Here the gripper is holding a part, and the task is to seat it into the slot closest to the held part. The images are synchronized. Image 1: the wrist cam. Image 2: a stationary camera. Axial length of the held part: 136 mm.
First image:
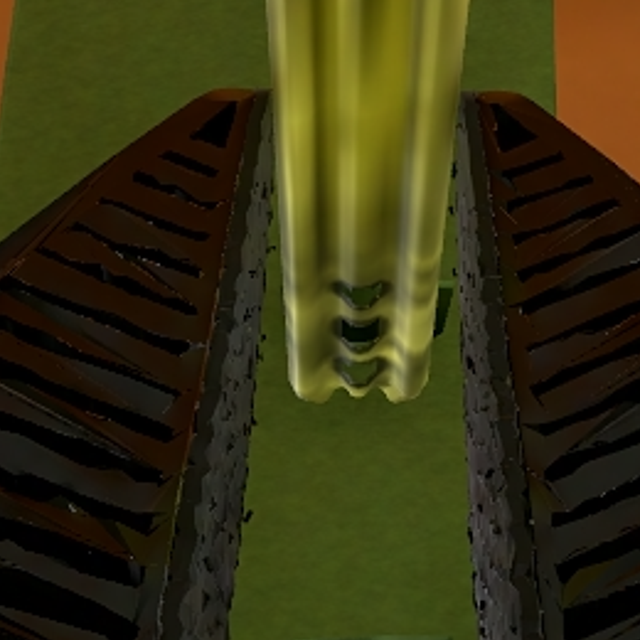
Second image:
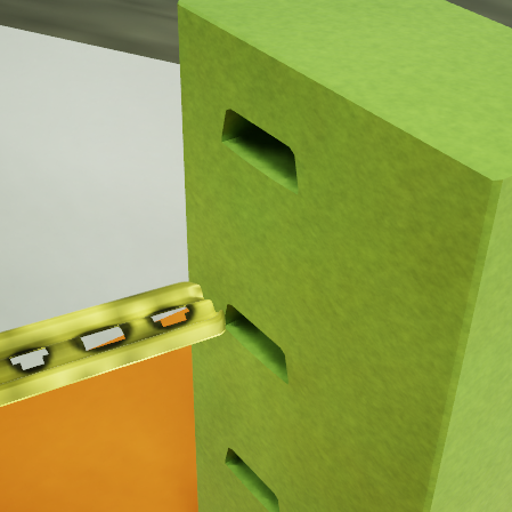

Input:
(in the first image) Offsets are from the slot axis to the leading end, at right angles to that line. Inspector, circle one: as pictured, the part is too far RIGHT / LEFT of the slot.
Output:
Left
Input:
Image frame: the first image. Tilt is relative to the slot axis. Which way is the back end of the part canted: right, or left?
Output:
It's canted right.
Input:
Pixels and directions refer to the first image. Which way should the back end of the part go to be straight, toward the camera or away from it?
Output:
Away from the camera, by 6°.
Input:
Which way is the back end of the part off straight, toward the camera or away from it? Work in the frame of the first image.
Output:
Toward the camera, by 6°.
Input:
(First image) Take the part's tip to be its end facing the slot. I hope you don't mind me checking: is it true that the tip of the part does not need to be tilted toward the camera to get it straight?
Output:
No
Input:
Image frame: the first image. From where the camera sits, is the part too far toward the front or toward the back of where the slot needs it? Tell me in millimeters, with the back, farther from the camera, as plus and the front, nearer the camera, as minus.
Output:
-12 mm
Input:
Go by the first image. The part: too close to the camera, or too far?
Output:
Too close
